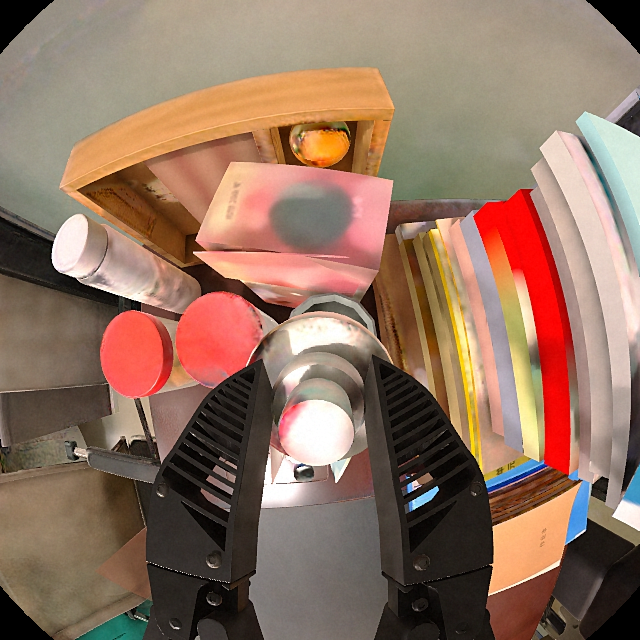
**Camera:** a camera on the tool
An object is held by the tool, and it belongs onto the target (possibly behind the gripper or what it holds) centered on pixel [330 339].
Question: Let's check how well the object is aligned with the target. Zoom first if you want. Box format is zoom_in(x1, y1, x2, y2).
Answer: zoom_in(170, 230, 440, 500)
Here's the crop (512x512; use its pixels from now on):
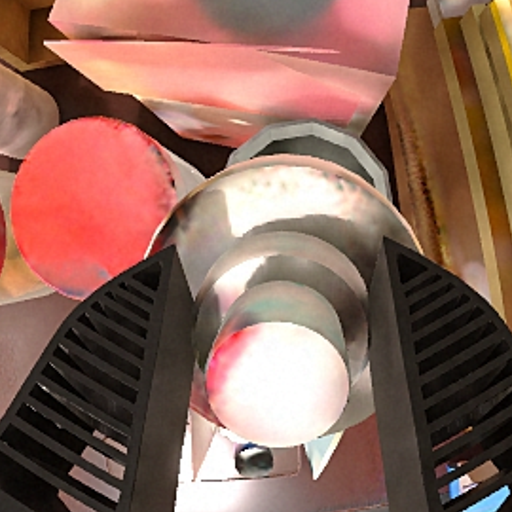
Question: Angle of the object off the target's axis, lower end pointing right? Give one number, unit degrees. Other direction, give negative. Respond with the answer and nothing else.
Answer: 0.0
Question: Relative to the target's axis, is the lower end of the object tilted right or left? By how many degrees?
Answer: 0.0 degrees
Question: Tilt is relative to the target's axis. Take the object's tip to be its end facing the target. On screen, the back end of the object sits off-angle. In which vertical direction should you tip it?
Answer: Up
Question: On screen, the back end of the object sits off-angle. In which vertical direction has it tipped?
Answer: Down
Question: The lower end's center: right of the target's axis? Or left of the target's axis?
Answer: left
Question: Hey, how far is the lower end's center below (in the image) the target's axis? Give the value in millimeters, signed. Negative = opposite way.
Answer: 20
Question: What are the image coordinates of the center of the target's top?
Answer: (304, 207)
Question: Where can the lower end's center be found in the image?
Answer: (286, 284)
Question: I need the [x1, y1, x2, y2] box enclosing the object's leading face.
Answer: [158, 153, 415, 400]
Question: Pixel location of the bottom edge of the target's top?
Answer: (304, 297)
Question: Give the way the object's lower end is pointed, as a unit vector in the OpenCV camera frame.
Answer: [0.03, -0.06, 1.00]
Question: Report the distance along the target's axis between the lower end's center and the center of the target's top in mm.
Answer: Hard to tell from nearly end-on: probably 27 to 45 mm. A side view would help.
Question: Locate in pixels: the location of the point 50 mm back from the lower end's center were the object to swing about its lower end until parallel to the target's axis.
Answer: (278, 315)
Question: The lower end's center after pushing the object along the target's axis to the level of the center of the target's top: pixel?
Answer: (288, 274)
